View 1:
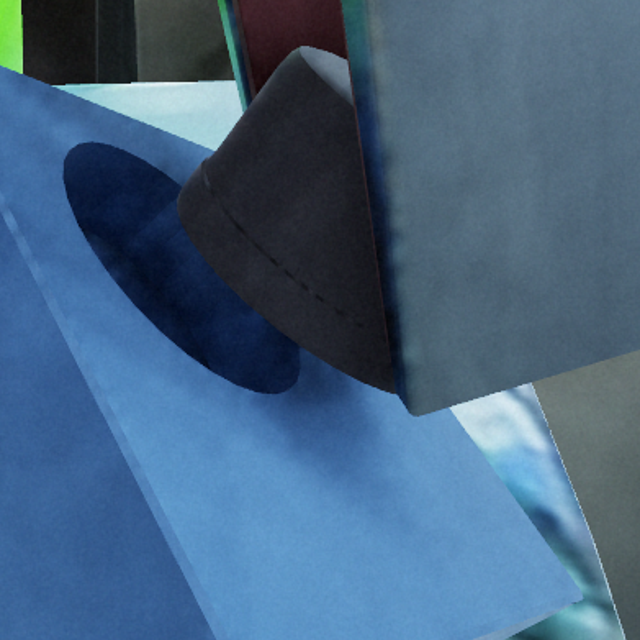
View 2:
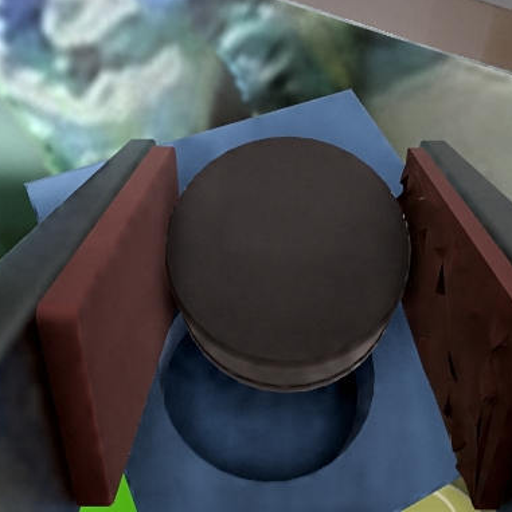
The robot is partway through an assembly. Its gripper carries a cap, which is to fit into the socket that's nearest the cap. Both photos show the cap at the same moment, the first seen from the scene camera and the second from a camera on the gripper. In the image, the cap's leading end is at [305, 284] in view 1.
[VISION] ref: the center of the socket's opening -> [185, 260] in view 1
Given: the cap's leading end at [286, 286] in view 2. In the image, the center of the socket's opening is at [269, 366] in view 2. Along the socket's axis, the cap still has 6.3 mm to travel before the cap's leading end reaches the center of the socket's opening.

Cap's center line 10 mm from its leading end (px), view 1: [367, 212]
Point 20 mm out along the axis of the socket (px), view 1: [330, 130]
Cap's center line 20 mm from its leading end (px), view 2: [287, 237]
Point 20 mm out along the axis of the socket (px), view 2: [284, 318]
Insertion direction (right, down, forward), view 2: [-0.11, 0.49, 0.86]
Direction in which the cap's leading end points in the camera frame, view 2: [0.00, 0.38, 0.93]
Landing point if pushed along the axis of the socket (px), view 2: [281, 302]
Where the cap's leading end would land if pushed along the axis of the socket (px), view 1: [262, 319]

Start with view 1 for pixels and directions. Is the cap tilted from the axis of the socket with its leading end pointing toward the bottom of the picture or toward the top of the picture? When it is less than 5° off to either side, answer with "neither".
Down

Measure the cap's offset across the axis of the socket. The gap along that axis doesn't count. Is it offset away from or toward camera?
Away

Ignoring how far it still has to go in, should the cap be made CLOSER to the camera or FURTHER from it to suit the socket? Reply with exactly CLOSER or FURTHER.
CLOSER

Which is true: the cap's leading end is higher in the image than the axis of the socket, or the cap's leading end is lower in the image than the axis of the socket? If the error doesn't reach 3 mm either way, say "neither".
Lower
